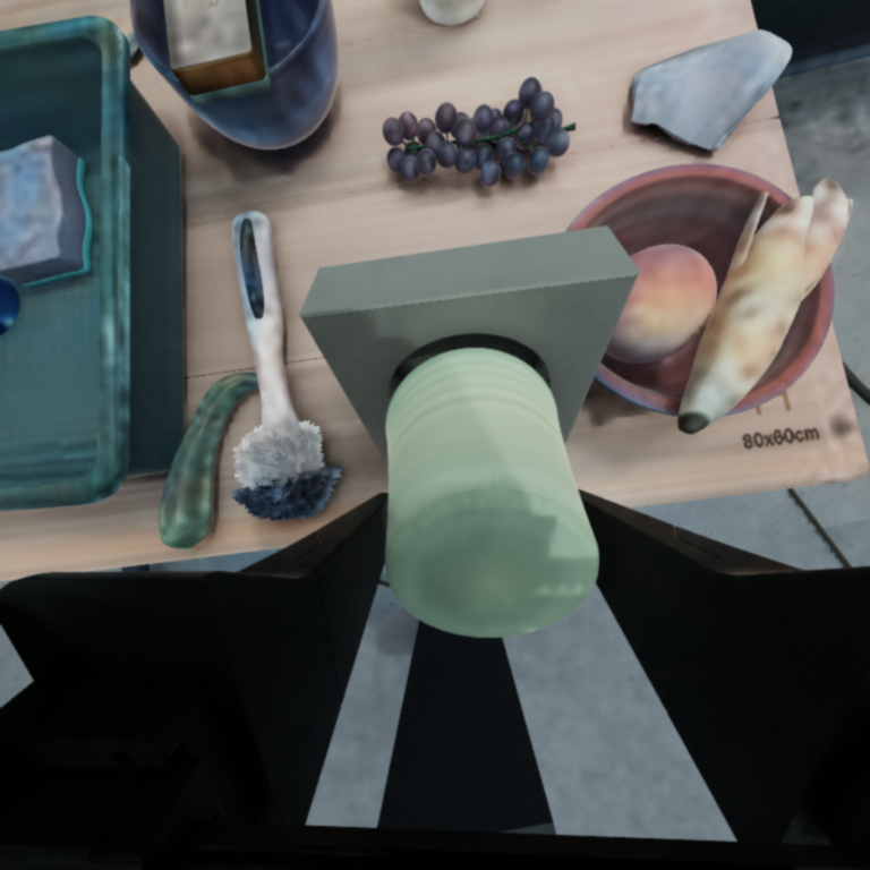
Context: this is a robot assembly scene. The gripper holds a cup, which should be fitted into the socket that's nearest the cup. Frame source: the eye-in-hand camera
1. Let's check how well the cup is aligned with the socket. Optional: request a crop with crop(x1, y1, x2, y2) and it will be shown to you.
crop(240, 220, 660, 640)
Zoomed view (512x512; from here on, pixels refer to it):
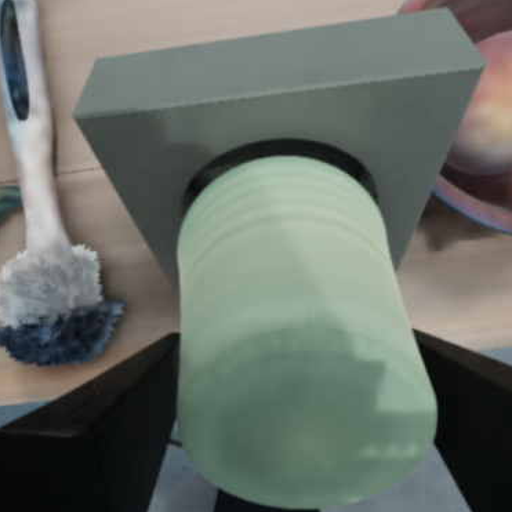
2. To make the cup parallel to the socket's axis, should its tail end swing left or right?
Left
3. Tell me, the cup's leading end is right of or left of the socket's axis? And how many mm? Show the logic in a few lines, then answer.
Leading end at [280, 260], socket at [277, 218]
Gap along the axis ≈ 21.4 mm
Pushed straight in, it lands at [277, 218]
Its miss has a component of 0.0 px left
Scale that way ≈ 2.39 px/mm
Offset = 0.0 / 2.39 = 0.0 mm
Answer: 0.0 mm
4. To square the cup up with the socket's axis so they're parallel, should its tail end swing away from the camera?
Yes
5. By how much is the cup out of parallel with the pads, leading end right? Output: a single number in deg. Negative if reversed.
1
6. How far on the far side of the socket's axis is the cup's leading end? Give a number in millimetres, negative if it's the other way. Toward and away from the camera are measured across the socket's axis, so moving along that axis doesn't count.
-0.5
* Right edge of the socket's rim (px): [376, 210]
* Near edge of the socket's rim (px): [271, 139]
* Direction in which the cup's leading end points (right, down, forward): [0.04, -0.47, 0.88]
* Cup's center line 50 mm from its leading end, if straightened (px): [289, 393]
